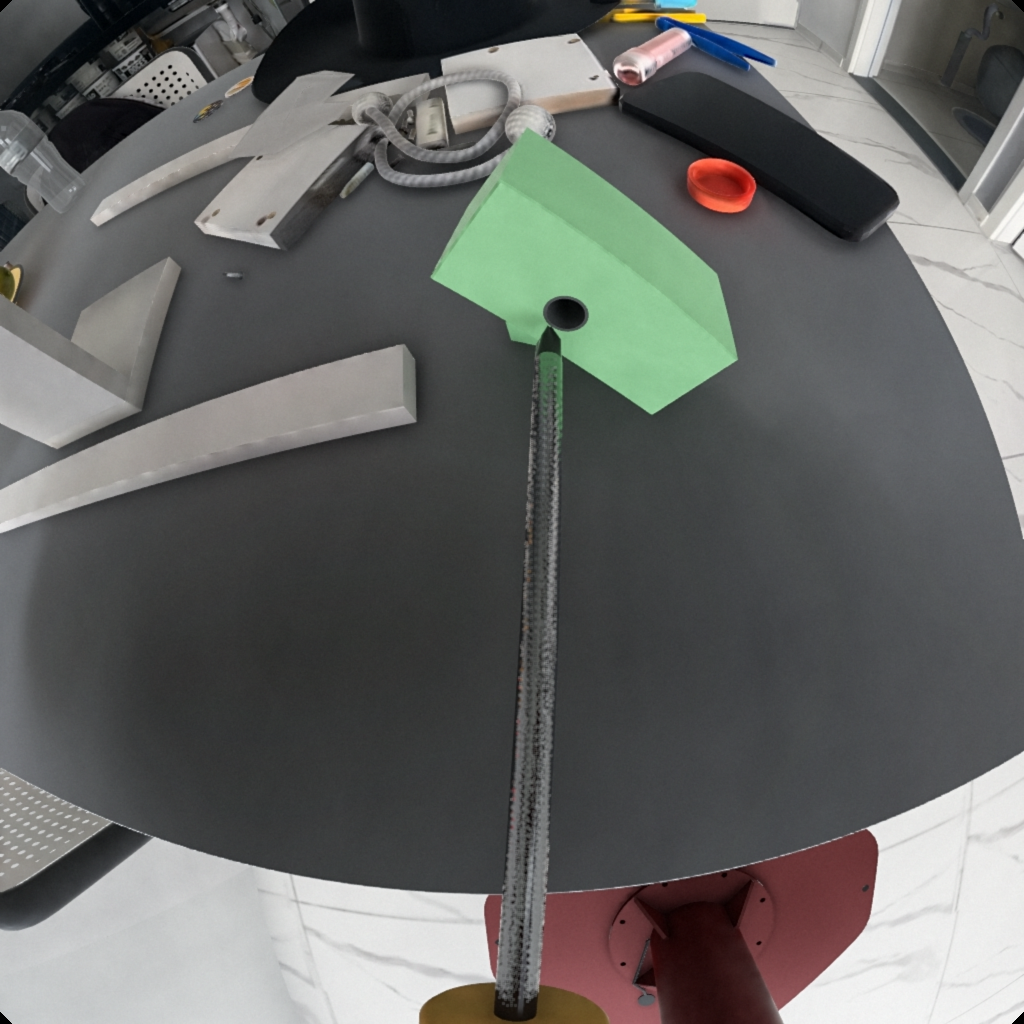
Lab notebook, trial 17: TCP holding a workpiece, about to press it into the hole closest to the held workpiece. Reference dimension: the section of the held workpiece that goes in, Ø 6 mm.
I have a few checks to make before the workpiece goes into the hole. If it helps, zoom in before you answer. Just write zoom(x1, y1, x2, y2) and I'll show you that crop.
zoom(460, 280, 640, 460)
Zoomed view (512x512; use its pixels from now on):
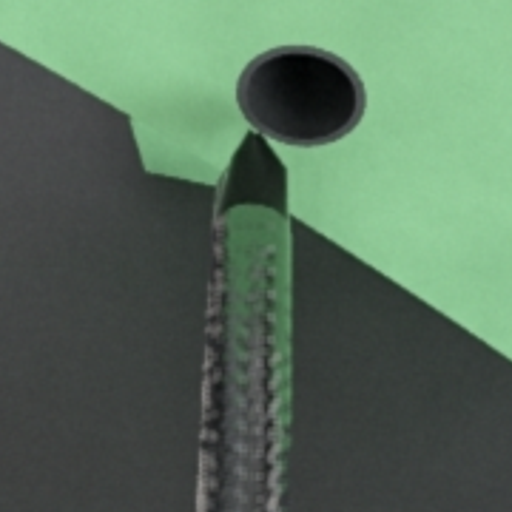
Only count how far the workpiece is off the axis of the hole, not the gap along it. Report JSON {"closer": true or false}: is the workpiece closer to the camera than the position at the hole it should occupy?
{"closer": false}
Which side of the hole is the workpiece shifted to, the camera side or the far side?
The far side, 3 mm.
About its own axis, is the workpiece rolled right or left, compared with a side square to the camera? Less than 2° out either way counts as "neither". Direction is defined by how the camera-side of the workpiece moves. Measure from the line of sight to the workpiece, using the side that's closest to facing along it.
Right
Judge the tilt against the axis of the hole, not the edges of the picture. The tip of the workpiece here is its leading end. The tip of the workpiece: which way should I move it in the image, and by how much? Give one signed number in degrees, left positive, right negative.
-5°
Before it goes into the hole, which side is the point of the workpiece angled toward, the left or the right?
It's angled toward the left.
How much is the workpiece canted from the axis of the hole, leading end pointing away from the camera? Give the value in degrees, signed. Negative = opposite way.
1
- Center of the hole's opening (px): [301, 97]
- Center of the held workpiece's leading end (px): [252, 136]
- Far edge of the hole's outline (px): [293, 138]
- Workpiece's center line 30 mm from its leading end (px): [245, 413]
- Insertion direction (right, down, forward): [0.16, -0.86, 0.48]
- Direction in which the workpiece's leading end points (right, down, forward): [0.06, -0.86, 0.50]
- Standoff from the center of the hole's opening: 3 mm
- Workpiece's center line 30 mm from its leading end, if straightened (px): [204, 412]
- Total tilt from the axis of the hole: 5°
